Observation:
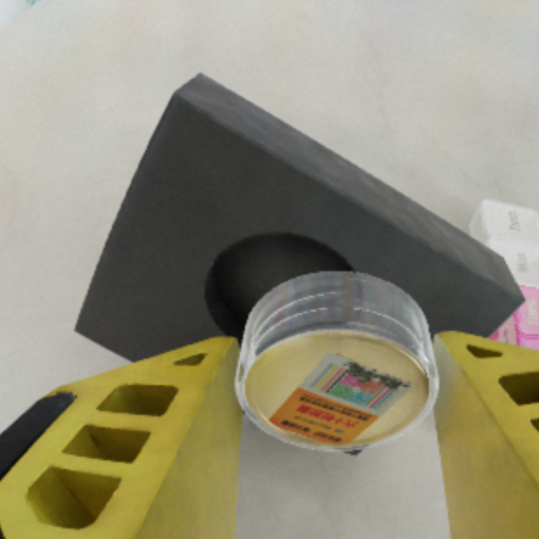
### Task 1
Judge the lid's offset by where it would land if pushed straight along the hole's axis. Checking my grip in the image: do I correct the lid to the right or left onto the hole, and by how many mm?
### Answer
Left, 13 mm
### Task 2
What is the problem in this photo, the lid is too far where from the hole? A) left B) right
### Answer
B
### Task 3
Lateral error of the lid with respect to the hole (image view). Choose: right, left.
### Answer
Right
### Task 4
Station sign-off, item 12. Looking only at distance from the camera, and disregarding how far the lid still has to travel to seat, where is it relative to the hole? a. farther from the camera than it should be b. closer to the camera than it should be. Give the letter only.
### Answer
b
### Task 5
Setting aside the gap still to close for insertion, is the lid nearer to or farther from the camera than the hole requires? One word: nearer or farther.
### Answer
nearer
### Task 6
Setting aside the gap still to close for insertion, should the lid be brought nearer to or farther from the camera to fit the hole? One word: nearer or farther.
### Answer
farther
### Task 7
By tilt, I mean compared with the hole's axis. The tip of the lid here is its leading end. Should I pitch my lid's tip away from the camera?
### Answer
Yes.
